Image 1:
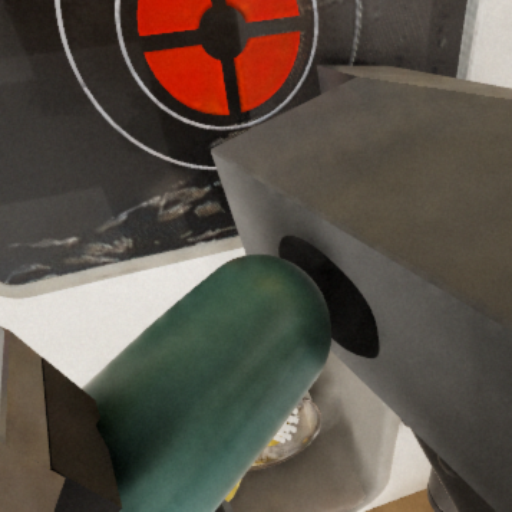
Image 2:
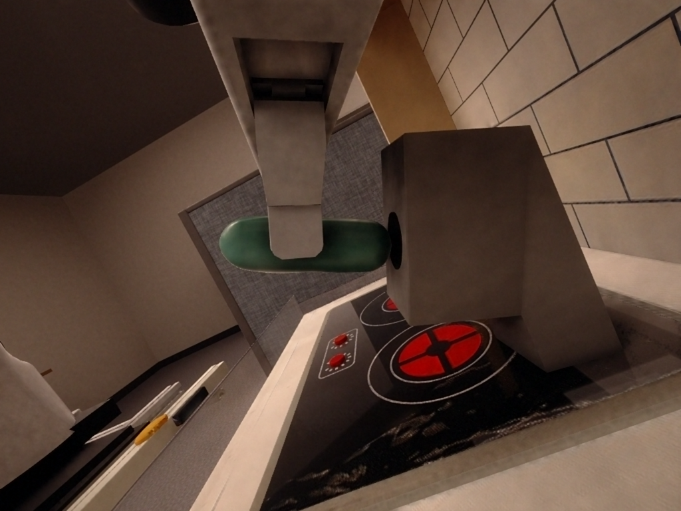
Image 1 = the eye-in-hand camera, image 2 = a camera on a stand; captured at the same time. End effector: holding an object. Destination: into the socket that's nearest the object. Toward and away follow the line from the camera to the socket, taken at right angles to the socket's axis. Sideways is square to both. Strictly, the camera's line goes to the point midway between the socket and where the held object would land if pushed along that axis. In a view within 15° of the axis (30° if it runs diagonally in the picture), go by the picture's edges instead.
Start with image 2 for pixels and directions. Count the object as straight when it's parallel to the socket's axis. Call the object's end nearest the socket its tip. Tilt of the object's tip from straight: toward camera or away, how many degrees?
Away, 6°
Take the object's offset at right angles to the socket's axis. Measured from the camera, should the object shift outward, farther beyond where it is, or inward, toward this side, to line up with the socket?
Inward
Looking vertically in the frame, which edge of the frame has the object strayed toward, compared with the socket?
The bottom edge
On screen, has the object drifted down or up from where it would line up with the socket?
Down
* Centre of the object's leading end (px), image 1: (305, 278)
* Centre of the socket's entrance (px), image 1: (324, 298)
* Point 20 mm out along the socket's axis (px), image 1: (231, 374)
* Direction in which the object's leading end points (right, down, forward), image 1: [0.69, -0.59, 0.41]
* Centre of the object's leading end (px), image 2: (390, 245)
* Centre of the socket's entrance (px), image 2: (394, 239)
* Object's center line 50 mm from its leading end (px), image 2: (275, 244)
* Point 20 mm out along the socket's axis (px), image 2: (348, 243)
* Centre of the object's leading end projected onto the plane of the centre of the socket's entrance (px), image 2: (392, 245)
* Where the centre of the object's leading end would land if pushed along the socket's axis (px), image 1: (310, 274)
